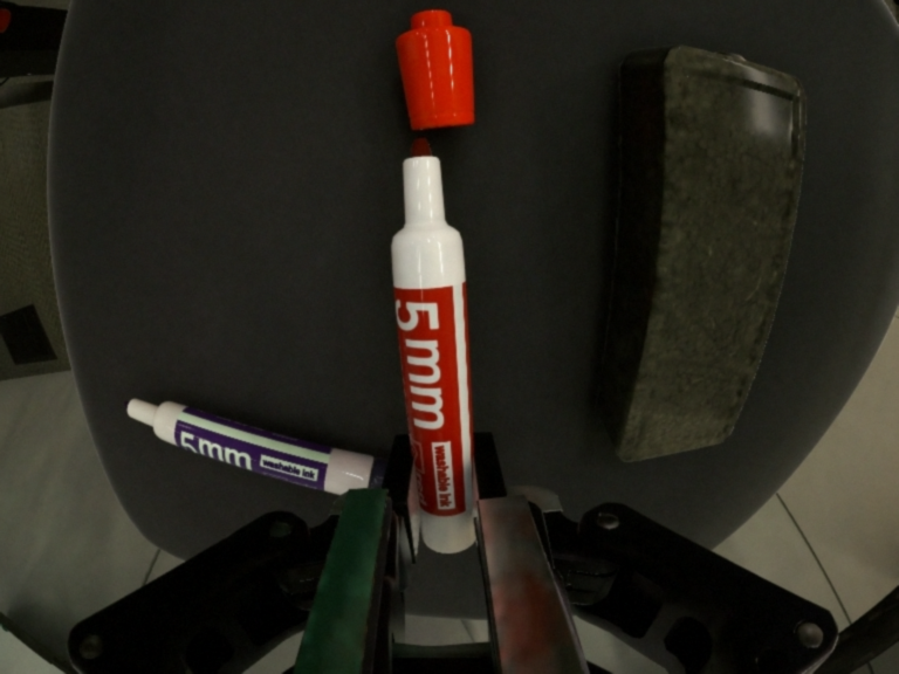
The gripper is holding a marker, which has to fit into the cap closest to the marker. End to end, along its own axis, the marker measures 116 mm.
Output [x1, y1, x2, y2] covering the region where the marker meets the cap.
[340, 90, 520, 270]
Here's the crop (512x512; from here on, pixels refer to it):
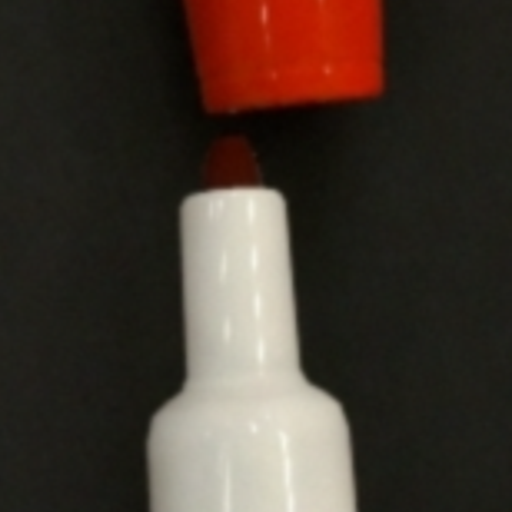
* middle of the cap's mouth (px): (294, 104)
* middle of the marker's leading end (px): (228, 138)
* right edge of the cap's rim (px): (372, 97)
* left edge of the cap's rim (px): (216, 113)
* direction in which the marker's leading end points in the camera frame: [-0.06, -0.96, -0.29]
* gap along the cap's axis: 2 mm
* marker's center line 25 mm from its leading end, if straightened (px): (262, 418)
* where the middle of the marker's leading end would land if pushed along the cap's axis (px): (225, 111)
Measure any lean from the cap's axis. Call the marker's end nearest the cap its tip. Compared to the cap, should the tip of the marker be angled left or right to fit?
Left.
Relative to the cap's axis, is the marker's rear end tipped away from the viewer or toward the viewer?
toward
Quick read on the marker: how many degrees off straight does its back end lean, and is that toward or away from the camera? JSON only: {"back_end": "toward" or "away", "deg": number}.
{"back_end": "toward", "deg": 12}
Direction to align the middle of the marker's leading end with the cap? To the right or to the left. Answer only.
right
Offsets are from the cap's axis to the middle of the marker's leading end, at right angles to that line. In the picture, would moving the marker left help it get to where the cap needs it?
No
